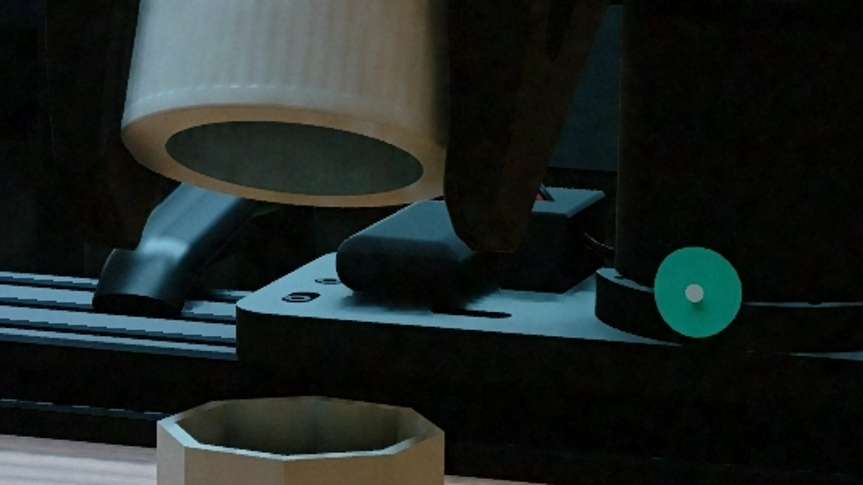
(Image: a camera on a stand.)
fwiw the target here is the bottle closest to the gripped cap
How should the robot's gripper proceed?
Tilt the gripped cap's top 5 degrees left and 25 degrees towards the camera, pivoting on its bottom. Shift the gripped cap 1 mm right and 5 mm towards the camera. Then slide it straight on.
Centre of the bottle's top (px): (300, 426)
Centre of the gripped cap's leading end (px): (294, 159)
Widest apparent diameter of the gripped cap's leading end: 350 px
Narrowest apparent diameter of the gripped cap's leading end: 95 px
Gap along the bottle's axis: 22 mm
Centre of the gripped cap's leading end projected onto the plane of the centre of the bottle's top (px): (292, 413)
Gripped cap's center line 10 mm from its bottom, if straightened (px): (295, 42)
